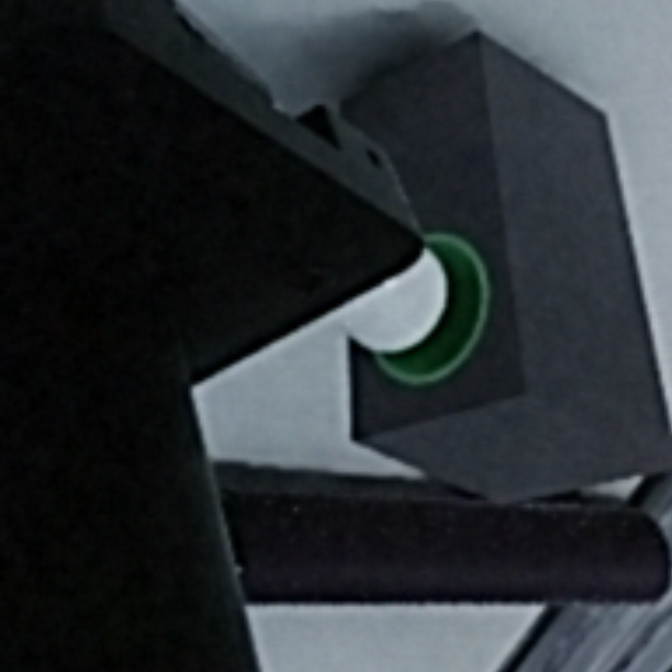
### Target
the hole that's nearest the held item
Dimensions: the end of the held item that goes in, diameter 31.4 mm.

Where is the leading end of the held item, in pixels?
(397, 298)
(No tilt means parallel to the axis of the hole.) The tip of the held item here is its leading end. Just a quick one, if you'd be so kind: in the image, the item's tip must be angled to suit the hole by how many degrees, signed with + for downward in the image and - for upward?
-7.5°
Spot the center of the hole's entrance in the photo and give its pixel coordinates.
(425, 306)
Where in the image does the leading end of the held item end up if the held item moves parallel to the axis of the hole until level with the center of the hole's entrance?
(449, 325)
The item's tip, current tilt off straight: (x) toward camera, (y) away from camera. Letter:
y
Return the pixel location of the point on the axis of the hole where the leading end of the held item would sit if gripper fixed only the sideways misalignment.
(373, 280)
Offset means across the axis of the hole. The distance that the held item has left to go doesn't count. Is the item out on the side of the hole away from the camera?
No
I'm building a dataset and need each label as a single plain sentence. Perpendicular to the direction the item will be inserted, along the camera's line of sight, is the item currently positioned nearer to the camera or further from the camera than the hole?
It is positioned nearer to the camera.
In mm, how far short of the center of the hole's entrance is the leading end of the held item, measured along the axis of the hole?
17 mm
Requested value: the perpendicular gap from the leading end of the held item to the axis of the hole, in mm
9 mm
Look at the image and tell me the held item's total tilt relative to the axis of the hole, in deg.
9.9 deg
